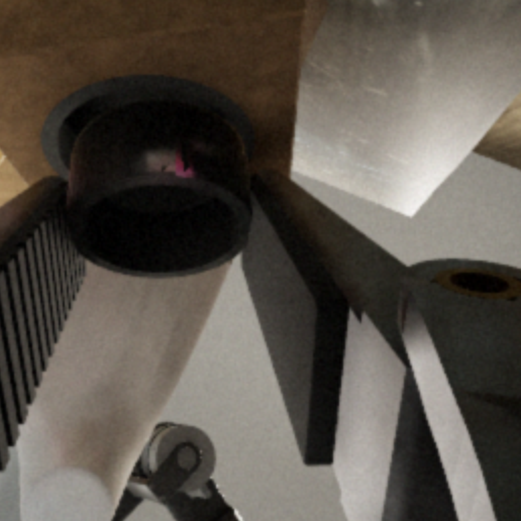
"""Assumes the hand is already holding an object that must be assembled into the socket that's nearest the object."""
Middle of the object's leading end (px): (159, 162)
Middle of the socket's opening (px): (148, 151)
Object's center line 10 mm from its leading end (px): (159, 202)
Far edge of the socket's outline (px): (149, 198)
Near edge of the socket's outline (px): (147, 87)
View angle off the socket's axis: 55°
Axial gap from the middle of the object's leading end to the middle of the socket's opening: 3.8 mm
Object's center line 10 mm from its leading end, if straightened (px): (159, 205)
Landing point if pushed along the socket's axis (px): (159, 146)
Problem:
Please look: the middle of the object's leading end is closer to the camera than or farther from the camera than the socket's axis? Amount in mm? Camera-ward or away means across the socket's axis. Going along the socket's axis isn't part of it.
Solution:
1.8 mm closer
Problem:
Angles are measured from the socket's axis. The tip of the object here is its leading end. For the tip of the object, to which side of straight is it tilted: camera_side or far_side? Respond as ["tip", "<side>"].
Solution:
["tip", "far_side"]
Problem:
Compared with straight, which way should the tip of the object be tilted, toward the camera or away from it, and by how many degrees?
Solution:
Toward the camera, 6°
